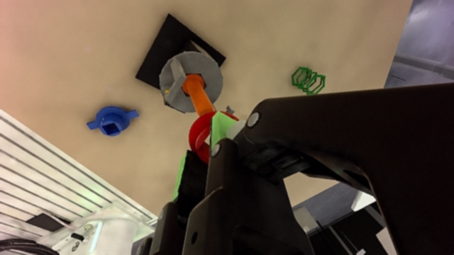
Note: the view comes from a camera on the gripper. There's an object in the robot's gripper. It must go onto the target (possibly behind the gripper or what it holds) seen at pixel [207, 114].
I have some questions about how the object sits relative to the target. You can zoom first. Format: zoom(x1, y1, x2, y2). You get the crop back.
zoom(170, 90, 270, 190)
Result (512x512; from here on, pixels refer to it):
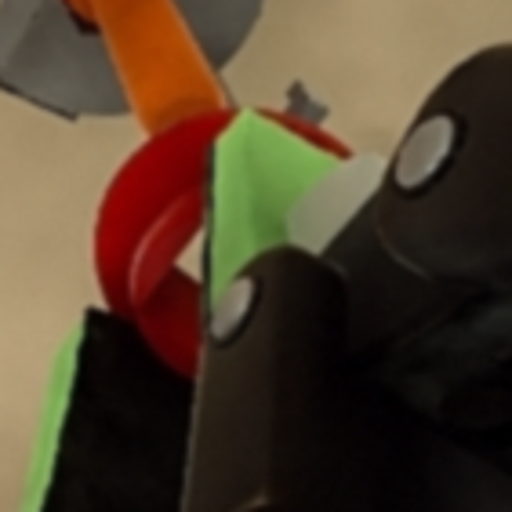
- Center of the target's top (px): [188, 125]
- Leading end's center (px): [248, 254]
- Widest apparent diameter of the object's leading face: 301 px
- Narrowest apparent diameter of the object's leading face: 275 px
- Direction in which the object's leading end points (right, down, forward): [0.15, -0.30, 0.94]
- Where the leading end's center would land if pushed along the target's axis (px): [198, 148]
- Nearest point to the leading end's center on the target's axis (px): [238, 231]
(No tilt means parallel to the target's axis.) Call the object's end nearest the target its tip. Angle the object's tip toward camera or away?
toward
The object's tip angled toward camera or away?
away
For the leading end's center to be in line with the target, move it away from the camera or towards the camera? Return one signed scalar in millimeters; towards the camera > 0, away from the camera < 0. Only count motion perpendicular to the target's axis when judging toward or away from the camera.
5
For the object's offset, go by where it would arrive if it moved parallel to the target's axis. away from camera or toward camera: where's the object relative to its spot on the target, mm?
away from camera, 5 mm
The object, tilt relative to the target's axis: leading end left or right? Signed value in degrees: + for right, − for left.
19
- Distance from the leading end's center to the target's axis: 5 mm
